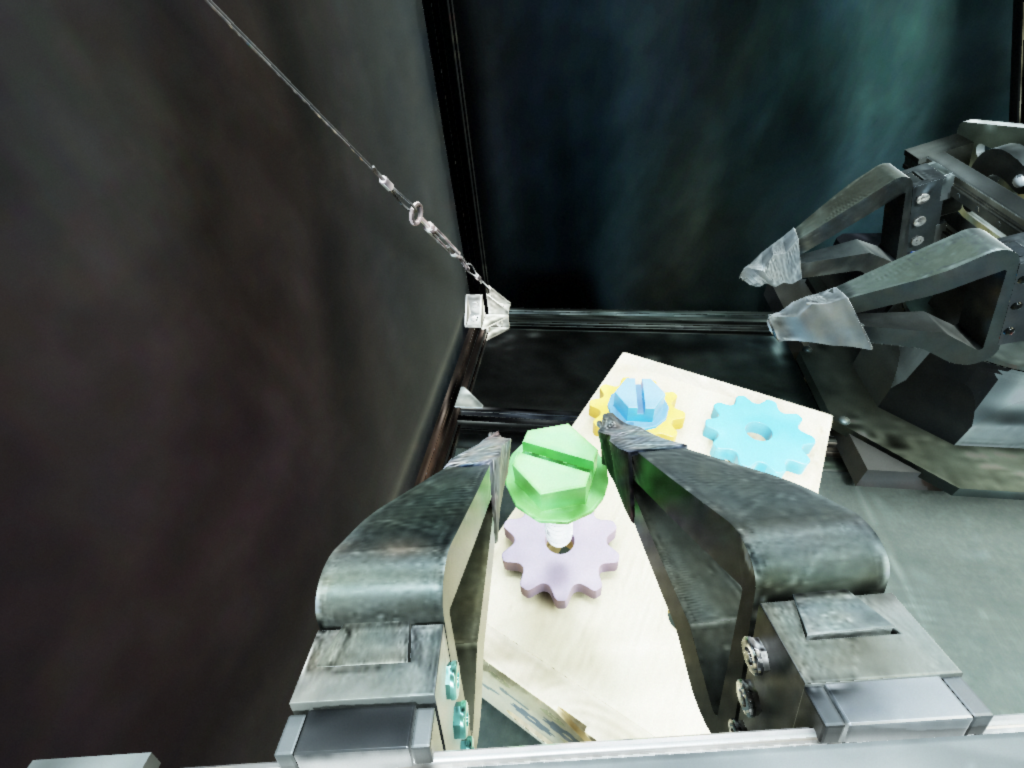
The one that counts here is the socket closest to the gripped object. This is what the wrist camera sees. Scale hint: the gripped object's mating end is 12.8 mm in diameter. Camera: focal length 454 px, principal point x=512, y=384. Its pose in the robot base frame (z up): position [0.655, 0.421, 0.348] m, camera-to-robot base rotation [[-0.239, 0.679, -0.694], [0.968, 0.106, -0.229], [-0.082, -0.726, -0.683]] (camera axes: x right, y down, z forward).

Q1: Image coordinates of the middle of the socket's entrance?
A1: x=559, y=539

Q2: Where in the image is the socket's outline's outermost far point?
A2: x=559, y=526

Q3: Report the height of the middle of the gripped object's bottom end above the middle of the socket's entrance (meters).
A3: 0.021

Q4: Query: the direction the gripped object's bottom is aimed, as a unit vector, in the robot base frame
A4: [-0.10, -0.01, -0.99]

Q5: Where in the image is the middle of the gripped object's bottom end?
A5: x=559, y=535

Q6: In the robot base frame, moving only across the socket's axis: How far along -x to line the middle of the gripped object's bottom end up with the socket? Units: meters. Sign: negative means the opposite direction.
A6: +0.009

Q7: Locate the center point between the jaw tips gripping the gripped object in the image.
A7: x=552, y=434

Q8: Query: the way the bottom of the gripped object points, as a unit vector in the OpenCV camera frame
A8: [0.10, 0.65, 0.75]

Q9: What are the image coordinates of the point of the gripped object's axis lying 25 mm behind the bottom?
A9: x=557, y=507

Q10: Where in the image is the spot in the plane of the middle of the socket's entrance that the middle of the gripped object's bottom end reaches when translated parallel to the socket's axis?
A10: x=559, y=558

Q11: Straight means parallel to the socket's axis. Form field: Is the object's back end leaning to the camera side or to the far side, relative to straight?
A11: The back end leans 6° to the camera side.

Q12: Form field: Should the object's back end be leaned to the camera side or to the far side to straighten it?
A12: The back end should be leaned 6° to the far side.

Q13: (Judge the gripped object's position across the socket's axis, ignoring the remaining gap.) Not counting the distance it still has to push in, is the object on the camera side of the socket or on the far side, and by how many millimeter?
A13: On the camera side, 9 mm.

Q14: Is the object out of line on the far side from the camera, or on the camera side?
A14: On the camera side, 9 mm.
